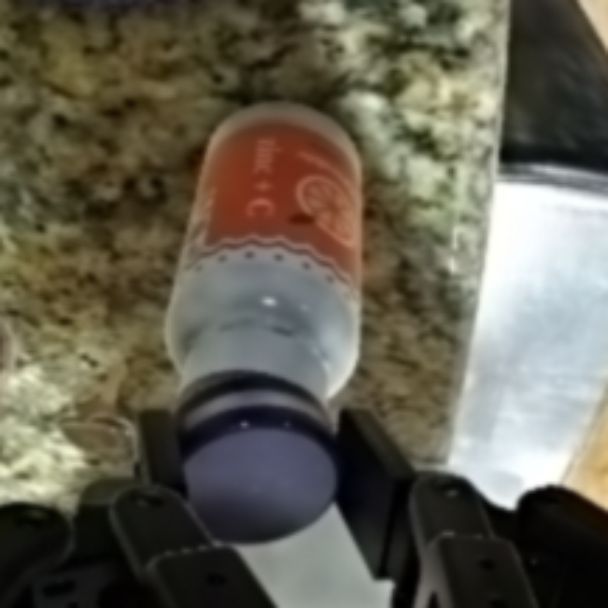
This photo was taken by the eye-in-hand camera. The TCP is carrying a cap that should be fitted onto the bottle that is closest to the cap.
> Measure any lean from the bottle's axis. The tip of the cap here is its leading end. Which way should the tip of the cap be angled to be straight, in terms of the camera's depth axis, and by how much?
Toward the camera, 13°
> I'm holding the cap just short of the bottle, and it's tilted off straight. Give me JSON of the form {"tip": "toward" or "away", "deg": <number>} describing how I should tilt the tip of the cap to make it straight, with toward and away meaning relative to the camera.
{"tip": "toward", "deg": 13}
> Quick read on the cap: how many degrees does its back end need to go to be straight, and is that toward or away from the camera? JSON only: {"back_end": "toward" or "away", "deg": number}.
{"back_end": "away", "deg": 13}
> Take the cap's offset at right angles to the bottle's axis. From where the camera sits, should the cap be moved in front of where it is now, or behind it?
behind
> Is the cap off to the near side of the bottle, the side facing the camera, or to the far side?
near
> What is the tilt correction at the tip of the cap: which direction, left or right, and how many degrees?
Right, 13°
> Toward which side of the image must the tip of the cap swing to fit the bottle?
Right
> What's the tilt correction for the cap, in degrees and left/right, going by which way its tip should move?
13° right
